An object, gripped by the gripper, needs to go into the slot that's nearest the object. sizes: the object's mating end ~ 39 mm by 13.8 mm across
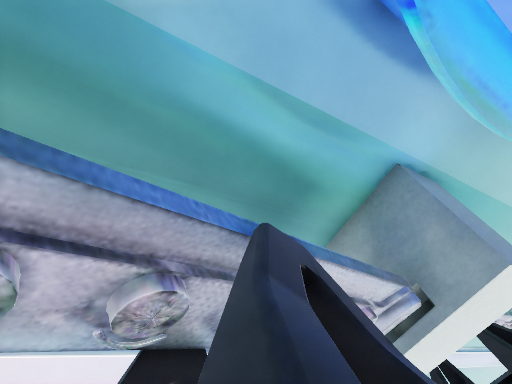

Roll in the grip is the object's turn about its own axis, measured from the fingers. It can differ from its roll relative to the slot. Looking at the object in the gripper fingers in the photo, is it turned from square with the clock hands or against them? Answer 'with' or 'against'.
against
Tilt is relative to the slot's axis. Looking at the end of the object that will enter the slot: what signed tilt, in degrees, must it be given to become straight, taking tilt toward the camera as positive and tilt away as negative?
14°
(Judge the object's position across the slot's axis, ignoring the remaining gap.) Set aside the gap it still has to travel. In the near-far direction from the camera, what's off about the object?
It's too near the camera.
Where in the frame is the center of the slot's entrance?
[399, 317]
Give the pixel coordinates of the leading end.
[382, 316]
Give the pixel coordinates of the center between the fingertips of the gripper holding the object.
[226, 288]
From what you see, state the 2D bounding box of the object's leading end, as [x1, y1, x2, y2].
[345, 277, 420, 349]
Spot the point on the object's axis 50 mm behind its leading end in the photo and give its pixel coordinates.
[329, 309]
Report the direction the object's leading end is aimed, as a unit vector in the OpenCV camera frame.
[0.65, 0.30, 0.70]
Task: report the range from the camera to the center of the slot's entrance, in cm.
21.2 cm
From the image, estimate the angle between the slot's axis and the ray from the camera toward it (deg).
33°
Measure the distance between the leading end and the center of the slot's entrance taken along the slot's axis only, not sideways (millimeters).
29.8 mm
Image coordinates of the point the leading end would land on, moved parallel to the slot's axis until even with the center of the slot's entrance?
[418, 319]
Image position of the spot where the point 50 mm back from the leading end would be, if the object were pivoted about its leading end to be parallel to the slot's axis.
[304, 308]
